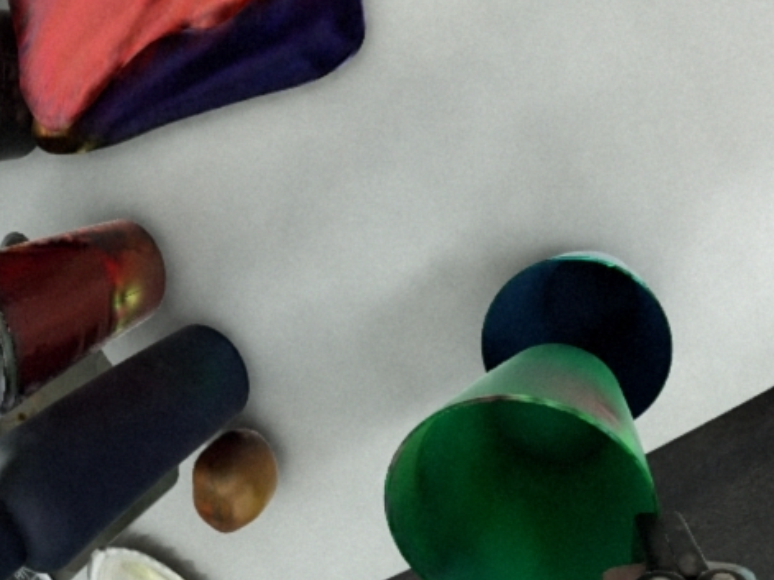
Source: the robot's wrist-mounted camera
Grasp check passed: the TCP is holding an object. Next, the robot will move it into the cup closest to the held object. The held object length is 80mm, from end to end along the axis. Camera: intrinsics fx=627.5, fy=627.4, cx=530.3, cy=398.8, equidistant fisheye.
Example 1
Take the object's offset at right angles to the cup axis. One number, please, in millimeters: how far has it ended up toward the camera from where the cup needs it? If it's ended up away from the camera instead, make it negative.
-16.3 mm

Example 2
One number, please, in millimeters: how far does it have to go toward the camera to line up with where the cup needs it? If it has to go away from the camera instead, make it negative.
+16.3 mm

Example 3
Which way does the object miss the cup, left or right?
left

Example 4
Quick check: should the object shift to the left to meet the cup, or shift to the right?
It should shift to the right.

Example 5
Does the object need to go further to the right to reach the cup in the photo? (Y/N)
Y
